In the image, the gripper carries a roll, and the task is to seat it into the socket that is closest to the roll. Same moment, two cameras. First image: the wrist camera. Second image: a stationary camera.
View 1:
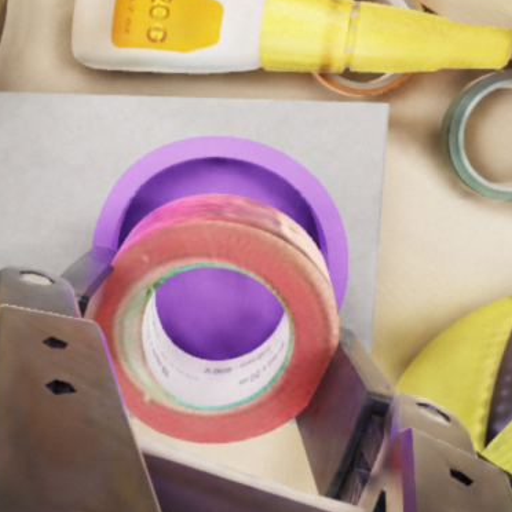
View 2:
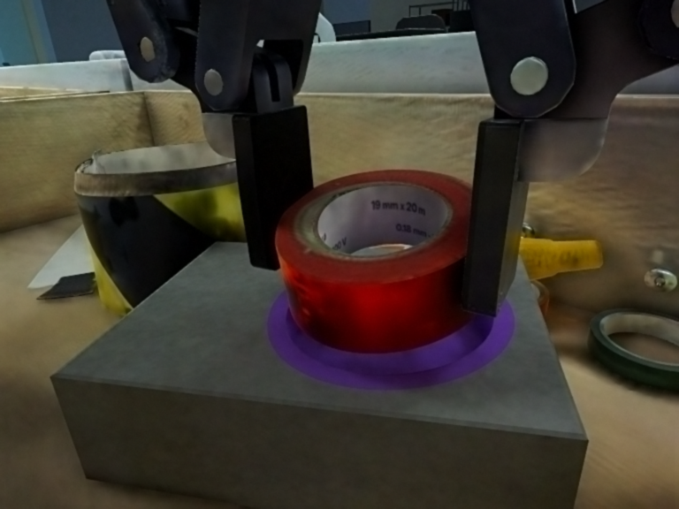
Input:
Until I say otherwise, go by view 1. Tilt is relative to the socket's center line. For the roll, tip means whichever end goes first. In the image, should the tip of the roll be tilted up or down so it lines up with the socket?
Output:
down

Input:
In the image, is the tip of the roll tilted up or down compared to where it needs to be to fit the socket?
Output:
up

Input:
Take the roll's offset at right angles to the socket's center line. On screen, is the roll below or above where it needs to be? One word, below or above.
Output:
below

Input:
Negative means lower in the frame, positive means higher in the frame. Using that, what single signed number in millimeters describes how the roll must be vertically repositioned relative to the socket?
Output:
+4 mm

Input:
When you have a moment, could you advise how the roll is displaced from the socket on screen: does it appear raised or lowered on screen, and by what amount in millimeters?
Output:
Lowered, 4 mm

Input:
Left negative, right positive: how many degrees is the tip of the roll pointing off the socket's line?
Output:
4°
